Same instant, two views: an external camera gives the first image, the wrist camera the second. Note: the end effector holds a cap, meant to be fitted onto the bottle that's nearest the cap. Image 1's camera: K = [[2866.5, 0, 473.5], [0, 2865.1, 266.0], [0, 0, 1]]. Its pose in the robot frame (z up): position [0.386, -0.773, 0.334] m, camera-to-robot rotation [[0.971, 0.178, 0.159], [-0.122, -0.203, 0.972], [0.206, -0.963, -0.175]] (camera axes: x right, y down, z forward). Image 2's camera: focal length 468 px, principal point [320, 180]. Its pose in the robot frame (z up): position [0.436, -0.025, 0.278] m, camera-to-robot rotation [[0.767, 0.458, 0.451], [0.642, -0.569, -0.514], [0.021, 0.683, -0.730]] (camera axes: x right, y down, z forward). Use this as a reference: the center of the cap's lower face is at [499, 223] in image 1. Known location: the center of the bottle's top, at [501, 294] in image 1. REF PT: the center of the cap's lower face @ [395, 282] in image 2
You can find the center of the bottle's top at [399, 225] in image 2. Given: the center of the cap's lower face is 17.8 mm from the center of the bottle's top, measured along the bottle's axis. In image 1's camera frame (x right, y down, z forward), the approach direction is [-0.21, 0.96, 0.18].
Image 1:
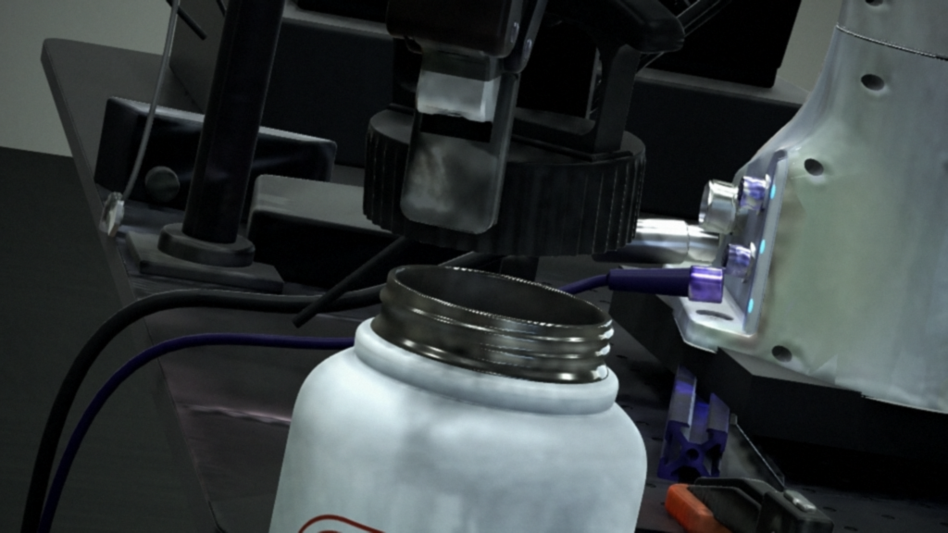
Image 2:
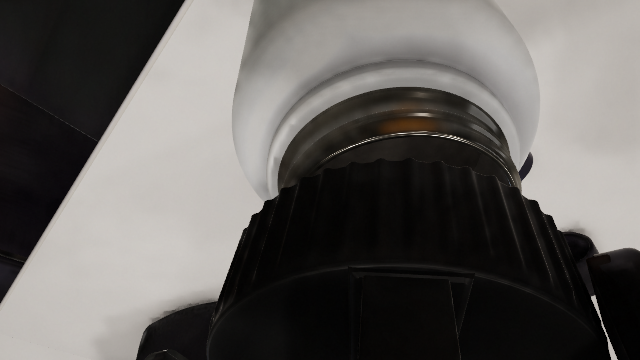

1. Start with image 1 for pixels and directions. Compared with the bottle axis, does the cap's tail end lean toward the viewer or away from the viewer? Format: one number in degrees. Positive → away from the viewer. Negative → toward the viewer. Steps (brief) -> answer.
If it were straight, the cap would be seen about 81° from end-on
It's seen about 77° from end-on
Its tail end leans 81 - 77 = 4° toward the viewer, so its leading end points away from the viewer
Final answer: -4
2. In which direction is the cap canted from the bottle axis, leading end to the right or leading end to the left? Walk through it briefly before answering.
Leading end at [499, 223]
10 mm back along its center line: [503, 184]
If it were straight, that would be at [507, 184]
The difference has a component of 4.4 px to the left
At about 4.03 px/mm, that's 4.4 / 4.03 = 1.1 mm
Its tail end leans asin(1.1 / 10) = 6° that way, so its leading end points to the right
Final answer: right
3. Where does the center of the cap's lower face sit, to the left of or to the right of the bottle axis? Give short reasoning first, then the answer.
Leading end at [499, 223], bottle at [501, 294]
Gap along the axis ≈ 17.8 mm
Pushed straight on, it lands at [484, 292]
Its miss has a component of 16.7 px to the left
Scale that way ≈ 4.0 px/mm
Offset = 16.7 / 4.0 = 4.2 mm
Final answer: left
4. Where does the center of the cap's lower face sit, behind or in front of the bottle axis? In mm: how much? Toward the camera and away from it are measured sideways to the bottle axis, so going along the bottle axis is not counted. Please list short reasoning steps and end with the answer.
Image 1: leading end at [499, 223], bottle at [501, 294]
Image 2: leading end at [395, 282], bottle at [399, 225]
Let g be the gap along the axis, d the offset away from image 1's camera, and s the offset to the right in image 1
s ≈ -4.2 mm
In image 1 it looks 17.3 mm out along the axis: 0.98 g + 0.18 d = 17.3
In image 2 it looks -3.2 mm across the axis (right is positive): 0.89 d + 0.45 s = -3.2
Solving: g = 17.9 mm, d = -1.5 mm
Final answer: 1.5 mm in front
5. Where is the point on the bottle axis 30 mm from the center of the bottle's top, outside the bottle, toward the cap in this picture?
[526, 178]
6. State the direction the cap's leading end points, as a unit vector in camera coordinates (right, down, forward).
[-0.09, 0.97, 0.24]
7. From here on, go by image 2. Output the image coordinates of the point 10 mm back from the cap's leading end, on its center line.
[395, 323]
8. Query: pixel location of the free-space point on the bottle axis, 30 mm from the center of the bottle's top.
[421, 339]
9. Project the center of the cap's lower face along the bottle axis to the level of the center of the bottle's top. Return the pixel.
[384, 219]
